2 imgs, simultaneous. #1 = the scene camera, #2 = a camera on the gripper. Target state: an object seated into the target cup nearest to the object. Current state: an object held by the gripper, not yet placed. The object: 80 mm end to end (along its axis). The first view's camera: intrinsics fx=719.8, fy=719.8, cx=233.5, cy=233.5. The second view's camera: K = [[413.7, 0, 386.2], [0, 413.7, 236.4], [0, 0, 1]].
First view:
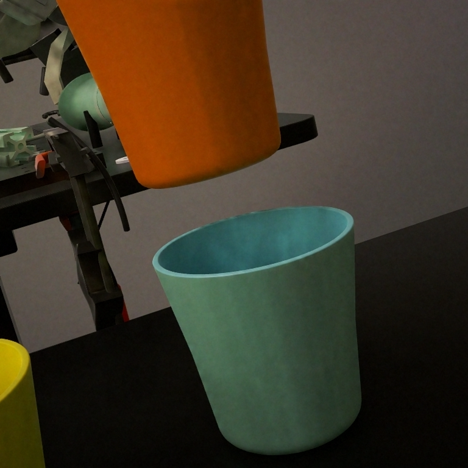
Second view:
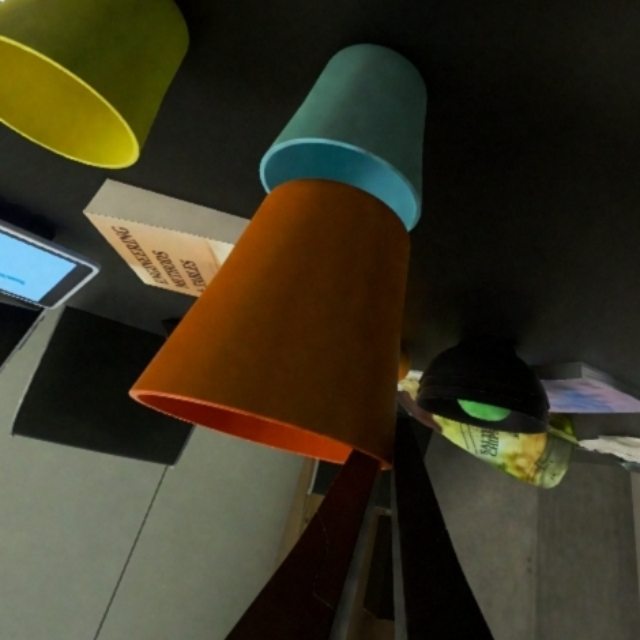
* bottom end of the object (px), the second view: (339, 223)
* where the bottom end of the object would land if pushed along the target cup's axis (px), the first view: (225, 229)
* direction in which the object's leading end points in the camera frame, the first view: [0.26, 0.94, 0.24]
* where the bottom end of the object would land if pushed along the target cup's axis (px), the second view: (355, 174)
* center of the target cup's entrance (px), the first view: (251, 237)
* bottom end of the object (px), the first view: (211, 169)
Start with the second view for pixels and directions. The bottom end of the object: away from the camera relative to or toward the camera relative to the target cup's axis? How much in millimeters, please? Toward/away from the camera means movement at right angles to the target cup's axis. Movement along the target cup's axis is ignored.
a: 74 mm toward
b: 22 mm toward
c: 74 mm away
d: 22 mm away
b
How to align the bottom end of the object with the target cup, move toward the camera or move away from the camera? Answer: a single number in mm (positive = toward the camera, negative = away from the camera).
-22
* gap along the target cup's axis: 26 mm
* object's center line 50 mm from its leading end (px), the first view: (177, 45)
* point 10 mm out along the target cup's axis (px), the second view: (334, 215)
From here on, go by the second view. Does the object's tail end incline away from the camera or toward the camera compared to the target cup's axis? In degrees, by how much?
toward, 3°
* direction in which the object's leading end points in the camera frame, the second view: [0.22, -0.81, 0.54]
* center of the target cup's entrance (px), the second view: (339, 198)
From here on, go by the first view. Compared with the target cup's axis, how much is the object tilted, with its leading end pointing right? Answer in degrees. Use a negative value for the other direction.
3
